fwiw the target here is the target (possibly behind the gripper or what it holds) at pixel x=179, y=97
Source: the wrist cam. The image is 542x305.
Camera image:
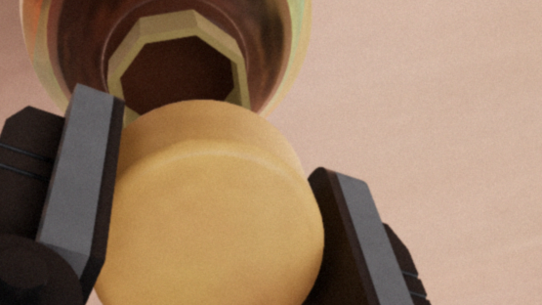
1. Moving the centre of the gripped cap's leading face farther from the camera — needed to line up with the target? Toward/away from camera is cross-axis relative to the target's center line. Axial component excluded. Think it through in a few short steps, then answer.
Leading end at (197, 199), target at (179, 97)
Gap along the axis ≈ 29.7 mm
Pushed straight on, it lands at (184, 125)
Its miss has a component of 28.4 px farther from the camera
Scale that way ≈ 5.36 px/mm
Offset = 28.4 / 5.36 = 5.3 mm
Answer: No
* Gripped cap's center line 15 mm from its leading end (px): (208, 250)
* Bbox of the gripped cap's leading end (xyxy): [88, 97, 303, 293]
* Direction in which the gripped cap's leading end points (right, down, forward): [-0.11, -0.36, 0.93]
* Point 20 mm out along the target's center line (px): (187, 140)
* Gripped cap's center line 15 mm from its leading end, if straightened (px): (207, 252)
